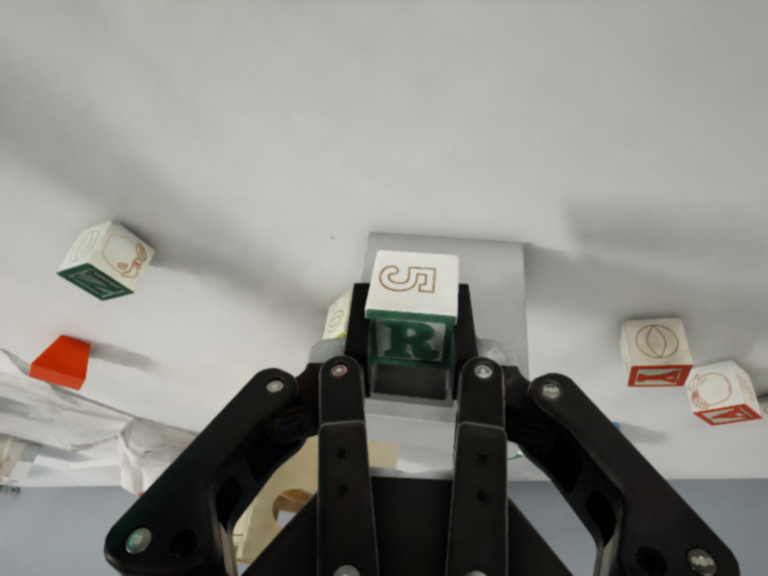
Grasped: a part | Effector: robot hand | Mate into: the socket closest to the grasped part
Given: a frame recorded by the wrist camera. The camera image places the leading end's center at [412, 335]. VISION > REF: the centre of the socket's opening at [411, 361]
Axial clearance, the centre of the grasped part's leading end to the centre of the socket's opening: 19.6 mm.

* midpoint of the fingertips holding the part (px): [410, 302]
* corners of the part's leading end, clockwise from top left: [379, 304], [452, 310], [450, 371], [368, 363]
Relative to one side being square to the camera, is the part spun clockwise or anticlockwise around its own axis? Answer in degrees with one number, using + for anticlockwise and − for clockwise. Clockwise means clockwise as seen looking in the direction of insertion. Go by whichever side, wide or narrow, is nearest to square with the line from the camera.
-4.0
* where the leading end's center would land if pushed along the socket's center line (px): [412, 357]
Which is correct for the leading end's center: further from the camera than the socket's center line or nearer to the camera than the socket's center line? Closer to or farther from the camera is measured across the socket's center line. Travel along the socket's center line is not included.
further
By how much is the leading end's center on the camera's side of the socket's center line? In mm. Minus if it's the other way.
-1.9
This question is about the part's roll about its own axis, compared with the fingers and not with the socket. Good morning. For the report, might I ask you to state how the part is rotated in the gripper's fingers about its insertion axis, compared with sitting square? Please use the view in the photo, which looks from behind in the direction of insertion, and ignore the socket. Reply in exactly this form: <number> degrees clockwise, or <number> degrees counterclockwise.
5.2 degrees clockwise
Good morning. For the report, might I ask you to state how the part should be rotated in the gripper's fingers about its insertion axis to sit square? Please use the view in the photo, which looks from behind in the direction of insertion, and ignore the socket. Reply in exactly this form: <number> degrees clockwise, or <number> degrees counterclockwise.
5.2 degrees counterclockwise
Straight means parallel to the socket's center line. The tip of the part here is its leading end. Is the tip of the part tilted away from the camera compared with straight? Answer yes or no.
no
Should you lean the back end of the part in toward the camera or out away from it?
toward
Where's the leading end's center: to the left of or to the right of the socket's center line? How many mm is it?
0.1 mm right
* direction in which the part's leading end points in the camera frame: [0.03, 0.71, 0.70]
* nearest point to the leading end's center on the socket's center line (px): [412, 340]
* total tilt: 11.5°
